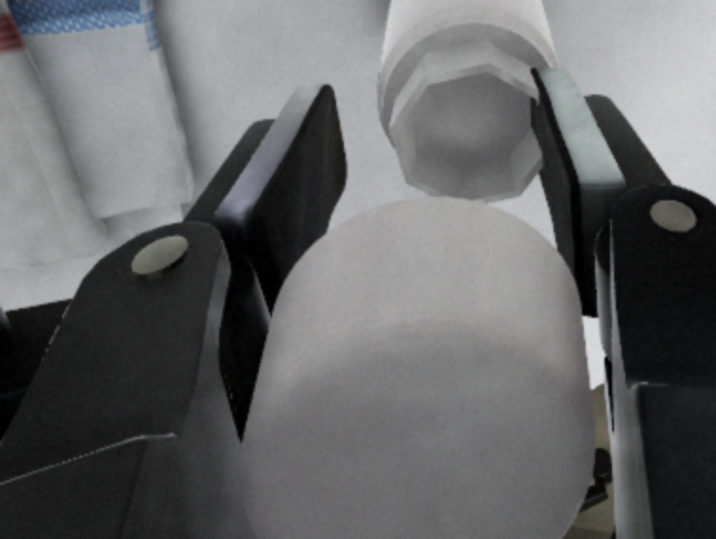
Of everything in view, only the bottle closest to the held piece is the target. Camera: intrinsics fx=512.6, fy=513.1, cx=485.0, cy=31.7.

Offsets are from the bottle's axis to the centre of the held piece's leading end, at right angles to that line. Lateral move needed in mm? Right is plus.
6.2 mm

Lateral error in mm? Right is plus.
-6.2 mm

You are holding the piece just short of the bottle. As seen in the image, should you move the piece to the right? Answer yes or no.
Yes

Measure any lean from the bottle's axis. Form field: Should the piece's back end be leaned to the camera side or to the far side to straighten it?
The back end should be leaned 5.0° to the far side.

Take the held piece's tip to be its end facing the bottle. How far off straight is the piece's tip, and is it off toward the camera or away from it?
5.0°, away from the camera

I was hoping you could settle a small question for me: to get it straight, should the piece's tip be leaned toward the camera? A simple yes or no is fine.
Yes

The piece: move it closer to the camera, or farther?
Closer

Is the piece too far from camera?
Yes
